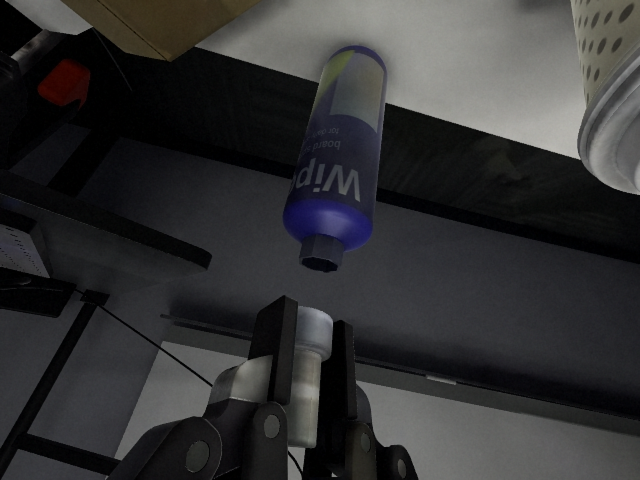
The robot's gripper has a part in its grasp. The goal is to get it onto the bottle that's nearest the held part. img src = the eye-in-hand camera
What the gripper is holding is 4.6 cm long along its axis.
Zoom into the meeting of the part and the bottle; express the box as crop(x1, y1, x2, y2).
crop(170, 150, 500, 480)
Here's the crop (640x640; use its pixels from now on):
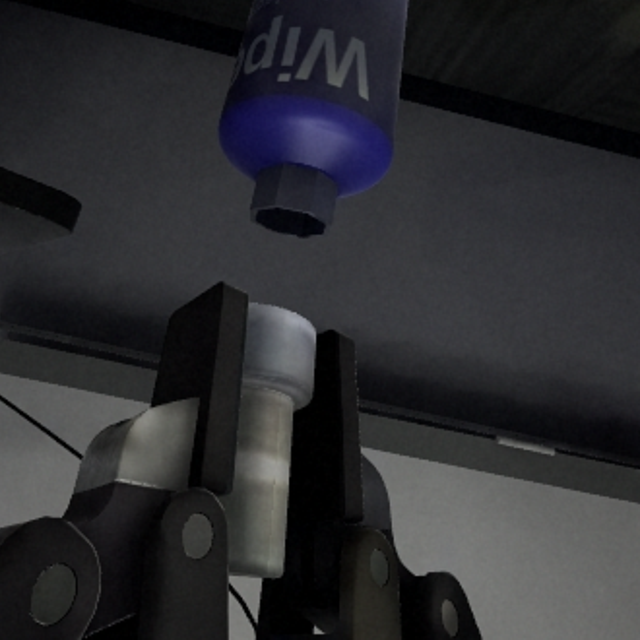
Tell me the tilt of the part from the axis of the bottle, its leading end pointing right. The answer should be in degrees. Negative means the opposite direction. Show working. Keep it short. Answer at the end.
Leading end at [256, 330]
30 mm back along its center line: [239, 474]
If it were straight, that would be at [226, 473]
The difference has a component of 13.1 px right
At about 4.83 px/mm, that's 13.1 / 4.83 = 2.7 mm
Its back end leans asin(2.7 / 30) = 5° that way, so its leading end points left
=> -5
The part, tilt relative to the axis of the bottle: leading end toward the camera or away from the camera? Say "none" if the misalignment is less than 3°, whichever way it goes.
Away
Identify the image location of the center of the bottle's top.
[289, 222]
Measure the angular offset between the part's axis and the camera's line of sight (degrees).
67°
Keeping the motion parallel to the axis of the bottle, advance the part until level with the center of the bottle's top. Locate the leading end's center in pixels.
[279, 217]
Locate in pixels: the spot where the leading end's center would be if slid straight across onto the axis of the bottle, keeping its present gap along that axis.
[268, 333]
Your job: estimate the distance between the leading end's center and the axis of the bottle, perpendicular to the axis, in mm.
3.7 mm
